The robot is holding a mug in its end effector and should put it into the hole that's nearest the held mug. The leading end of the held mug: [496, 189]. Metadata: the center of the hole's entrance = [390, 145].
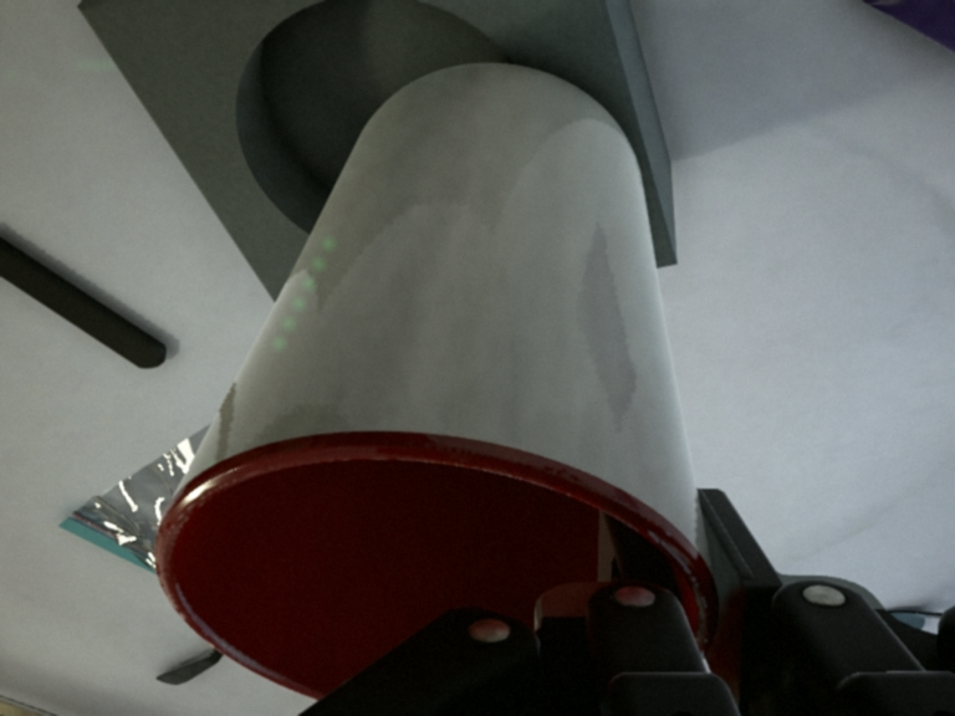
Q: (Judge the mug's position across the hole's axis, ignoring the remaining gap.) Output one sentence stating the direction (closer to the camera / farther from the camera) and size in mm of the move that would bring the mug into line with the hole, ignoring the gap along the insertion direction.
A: Move it 4 mm closer to the camera.

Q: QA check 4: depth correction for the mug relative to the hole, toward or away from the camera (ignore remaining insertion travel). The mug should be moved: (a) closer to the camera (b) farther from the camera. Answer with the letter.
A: a
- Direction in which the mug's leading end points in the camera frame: [0.10, -0.73, 0.68]

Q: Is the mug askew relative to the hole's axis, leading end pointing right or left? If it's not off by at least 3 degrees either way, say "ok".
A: ok

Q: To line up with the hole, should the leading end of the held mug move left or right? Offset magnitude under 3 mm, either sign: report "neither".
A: Left

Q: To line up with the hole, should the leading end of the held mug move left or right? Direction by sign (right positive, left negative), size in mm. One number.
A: -26

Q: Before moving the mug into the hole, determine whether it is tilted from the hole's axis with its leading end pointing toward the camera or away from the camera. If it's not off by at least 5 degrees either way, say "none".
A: none
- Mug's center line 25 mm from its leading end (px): [485, 260]
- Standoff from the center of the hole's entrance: 1 mm

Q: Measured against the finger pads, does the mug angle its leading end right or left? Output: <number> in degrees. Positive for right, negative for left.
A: +6.3
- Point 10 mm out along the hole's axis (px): [382, 170]
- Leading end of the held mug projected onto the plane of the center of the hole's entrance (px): [496, 185]
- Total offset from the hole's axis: 26 mm
